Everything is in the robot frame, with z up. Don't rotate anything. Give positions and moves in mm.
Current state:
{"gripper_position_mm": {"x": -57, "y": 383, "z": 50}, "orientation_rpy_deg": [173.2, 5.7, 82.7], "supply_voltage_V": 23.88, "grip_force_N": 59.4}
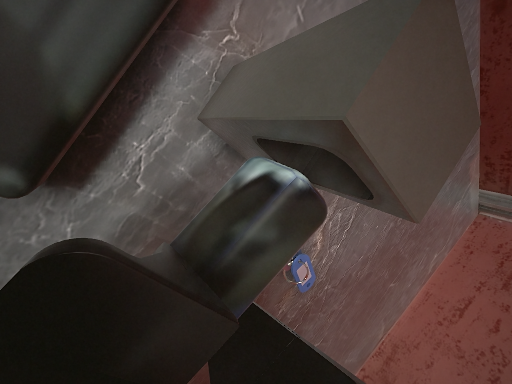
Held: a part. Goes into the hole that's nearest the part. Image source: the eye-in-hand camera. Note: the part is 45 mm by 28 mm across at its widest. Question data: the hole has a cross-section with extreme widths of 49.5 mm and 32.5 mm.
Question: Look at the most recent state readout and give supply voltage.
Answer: 23.88 V

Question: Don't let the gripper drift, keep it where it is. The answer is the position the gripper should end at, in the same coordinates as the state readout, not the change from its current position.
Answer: {"x": -57, "y": 383, "z": 50}
